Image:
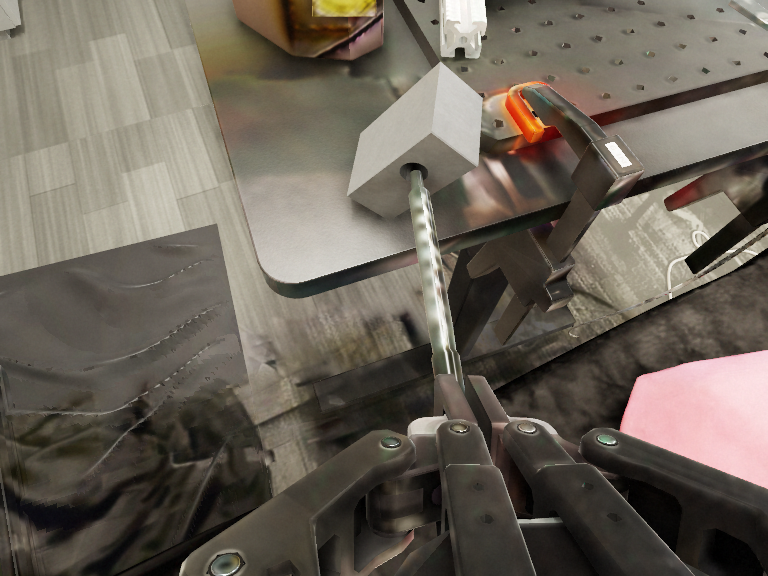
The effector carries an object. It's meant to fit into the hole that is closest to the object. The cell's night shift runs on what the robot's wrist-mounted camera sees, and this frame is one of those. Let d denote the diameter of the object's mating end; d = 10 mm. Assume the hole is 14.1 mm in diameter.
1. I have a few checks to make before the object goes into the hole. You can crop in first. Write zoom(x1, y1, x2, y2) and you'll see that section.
zoom(370, 130, 470, 230)
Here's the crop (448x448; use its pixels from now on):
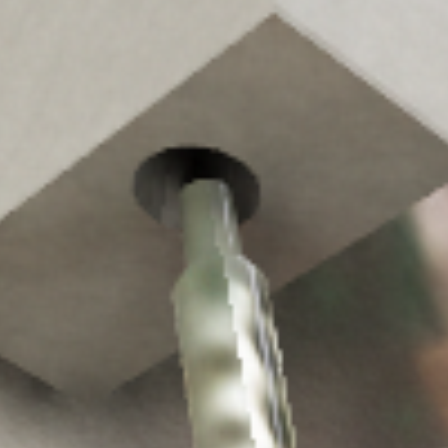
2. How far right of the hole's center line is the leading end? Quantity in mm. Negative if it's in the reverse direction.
1
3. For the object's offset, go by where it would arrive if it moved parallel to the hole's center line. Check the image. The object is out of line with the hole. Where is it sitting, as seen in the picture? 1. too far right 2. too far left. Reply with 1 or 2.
1
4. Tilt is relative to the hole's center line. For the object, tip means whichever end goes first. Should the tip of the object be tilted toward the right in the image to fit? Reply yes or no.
yes
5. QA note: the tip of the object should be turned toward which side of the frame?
Right
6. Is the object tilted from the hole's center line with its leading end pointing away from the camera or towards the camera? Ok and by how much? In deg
3 degrees away
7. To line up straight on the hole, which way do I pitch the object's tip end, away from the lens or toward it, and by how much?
Toward the lens, 3°
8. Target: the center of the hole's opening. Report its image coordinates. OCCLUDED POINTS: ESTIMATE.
(196, 190)
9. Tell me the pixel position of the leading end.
(204, 198)
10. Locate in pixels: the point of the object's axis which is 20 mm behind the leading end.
(227, 342)
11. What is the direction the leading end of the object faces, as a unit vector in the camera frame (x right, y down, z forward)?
[-0.09, -0.87, 0.48]
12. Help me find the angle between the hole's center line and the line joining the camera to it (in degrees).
49
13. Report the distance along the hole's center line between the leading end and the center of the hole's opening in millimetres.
1 mm
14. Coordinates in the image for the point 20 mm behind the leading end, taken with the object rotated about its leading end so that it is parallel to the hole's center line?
(183, 345)
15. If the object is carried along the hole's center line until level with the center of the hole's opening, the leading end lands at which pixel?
(205, 191)
